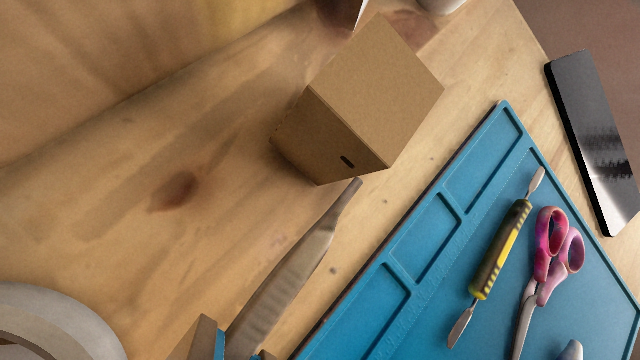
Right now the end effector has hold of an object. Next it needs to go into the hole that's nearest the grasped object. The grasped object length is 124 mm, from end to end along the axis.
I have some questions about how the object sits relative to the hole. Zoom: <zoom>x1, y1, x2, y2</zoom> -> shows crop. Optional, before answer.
<zoom>300, 110, 430, 240</zoom>
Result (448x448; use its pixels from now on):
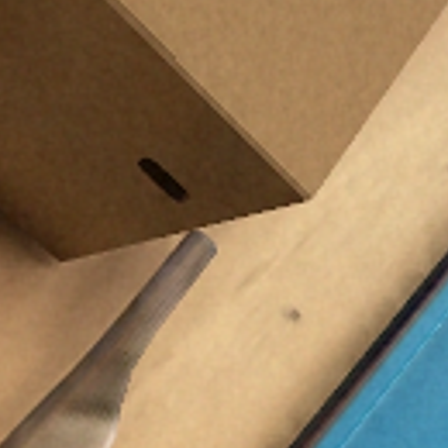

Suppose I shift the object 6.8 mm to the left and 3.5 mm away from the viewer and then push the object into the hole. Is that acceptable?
No. Swing the object's tail end 7° toward the viewer, pivoting on its leading end. Then make that move, and slide it straight in.

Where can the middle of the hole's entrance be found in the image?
[163, 180]

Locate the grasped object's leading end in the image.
[207, 235]

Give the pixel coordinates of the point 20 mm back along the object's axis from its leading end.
[85, 399]

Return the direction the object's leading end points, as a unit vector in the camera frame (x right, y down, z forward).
[0.60, -0.77, 0.19]

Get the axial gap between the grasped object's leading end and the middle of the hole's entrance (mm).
3.7 mm

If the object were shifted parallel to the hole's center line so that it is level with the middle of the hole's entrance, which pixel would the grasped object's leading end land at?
[227, 208]

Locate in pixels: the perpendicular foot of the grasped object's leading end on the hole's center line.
[143, 206]
